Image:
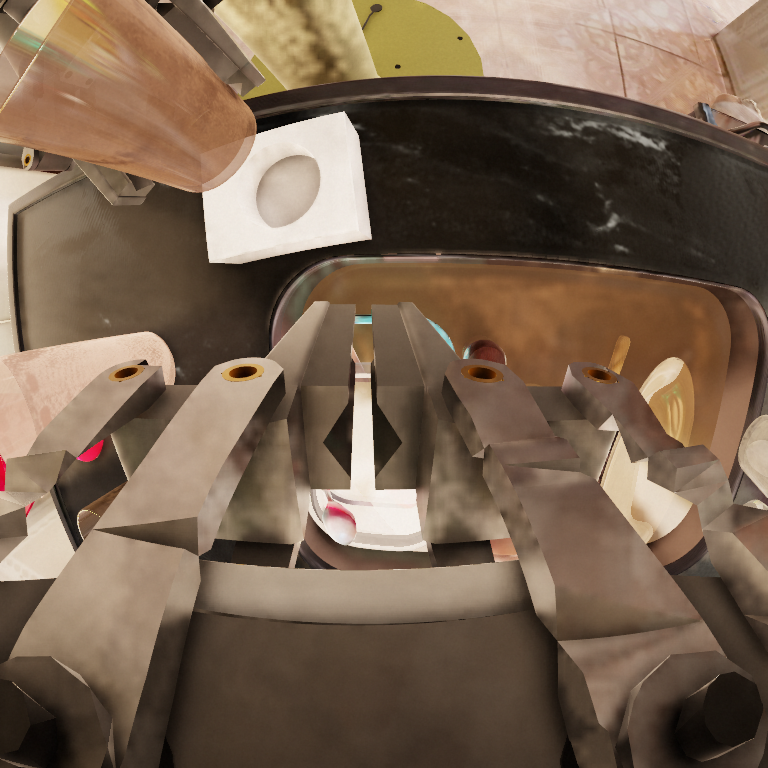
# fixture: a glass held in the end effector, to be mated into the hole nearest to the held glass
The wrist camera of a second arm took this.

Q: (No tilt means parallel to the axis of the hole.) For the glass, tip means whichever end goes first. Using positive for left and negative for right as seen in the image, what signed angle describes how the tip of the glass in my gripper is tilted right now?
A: -5°

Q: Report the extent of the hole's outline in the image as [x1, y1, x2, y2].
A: [237, 142, 320, 227]

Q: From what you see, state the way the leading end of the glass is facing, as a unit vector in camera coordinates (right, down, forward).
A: [0.22, -0.13, 0.97]

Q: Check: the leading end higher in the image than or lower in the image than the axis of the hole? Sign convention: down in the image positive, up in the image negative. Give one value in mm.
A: -8.9

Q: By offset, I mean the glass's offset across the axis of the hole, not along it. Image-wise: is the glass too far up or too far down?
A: Too far up

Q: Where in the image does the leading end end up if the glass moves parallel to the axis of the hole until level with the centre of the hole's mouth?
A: x=263, y=172

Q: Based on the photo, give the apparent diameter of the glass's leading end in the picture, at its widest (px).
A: 102 px

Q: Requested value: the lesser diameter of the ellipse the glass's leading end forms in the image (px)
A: 64 px

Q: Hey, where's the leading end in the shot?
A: x=214, y=146

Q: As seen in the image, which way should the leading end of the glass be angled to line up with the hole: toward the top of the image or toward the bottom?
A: top

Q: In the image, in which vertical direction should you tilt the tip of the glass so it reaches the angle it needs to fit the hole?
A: Up

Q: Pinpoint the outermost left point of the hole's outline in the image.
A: x=236, y=190

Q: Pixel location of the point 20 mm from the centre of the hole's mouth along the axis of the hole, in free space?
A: x=263, y=176
